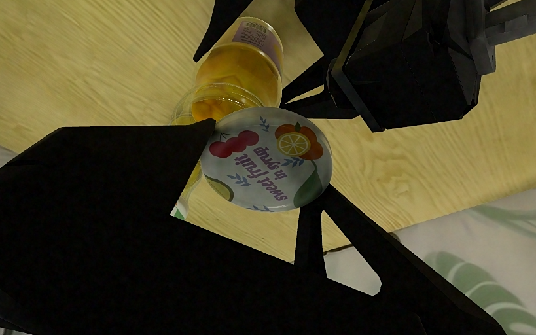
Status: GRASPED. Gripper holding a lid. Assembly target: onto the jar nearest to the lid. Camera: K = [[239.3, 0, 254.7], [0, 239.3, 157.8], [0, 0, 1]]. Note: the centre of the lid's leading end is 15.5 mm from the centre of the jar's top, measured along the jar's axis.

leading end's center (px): (265, 161)
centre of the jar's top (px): (220, 140)
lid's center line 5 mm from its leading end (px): (265, 169)
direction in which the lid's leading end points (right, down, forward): [0.11, -0.67, 0.73]
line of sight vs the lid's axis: 43 deg
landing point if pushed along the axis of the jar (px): (267, 140)

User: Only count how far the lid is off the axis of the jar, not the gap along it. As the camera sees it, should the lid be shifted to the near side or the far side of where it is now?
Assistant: the far side

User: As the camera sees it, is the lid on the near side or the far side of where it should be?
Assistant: the near side

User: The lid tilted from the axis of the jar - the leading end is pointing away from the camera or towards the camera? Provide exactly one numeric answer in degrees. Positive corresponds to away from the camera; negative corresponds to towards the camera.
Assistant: +1

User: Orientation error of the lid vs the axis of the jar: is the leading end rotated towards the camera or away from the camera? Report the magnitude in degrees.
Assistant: away, 1 deg

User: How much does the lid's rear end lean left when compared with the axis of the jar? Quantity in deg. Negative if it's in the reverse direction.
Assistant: +1
